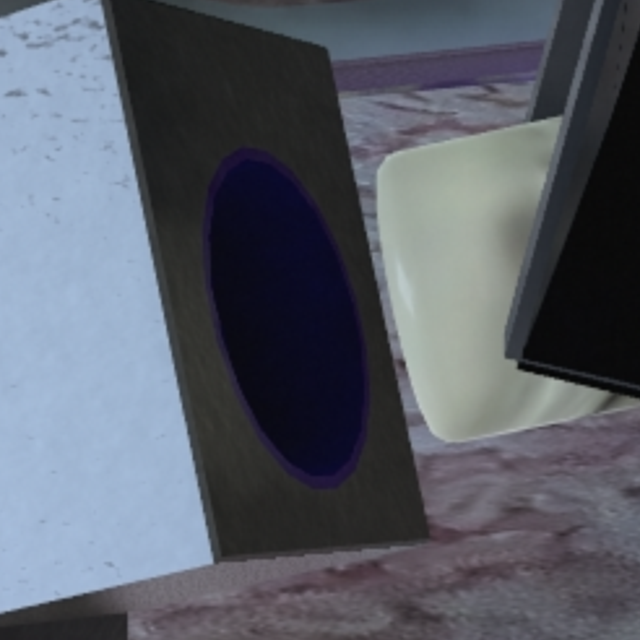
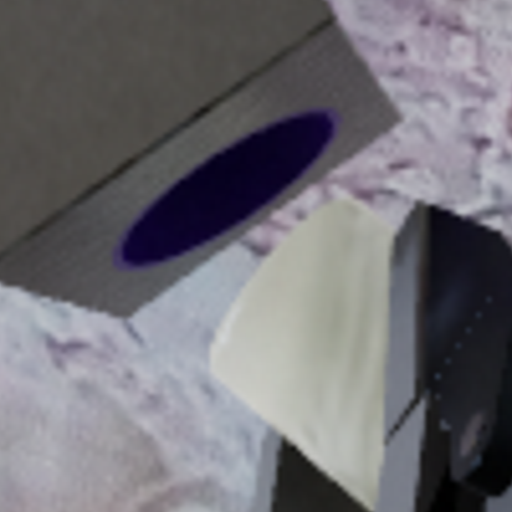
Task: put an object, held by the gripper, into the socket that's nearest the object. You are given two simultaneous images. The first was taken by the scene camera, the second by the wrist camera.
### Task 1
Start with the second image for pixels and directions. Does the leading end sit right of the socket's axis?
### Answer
No
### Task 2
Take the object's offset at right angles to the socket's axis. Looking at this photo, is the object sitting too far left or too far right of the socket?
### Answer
It's sitting too far left.
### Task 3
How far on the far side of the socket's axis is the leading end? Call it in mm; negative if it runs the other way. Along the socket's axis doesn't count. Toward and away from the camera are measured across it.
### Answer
1.6
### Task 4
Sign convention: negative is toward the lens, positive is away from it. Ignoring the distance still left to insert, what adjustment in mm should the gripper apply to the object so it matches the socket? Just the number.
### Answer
-1.6
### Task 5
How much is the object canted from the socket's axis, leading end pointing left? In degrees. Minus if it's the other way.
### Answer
16.1
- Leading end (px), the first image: (405, 302)
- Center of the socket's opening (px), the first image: (289, 317)
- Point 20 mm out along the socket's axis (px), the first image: (493, 262)
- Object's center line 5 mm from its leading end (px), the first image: (461, 290)
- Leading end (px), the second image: (278, 278)
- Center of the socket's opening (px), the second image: (229, 190)
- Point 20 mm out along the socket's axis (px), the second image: (323, 331)
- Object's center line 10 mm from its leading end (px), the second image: (343, 333)
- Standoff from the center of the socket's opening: 11.7 mm
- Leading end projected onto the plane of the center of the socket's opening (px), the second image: (225, 198)
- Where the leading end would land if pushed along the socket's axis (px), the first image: (287, 333)
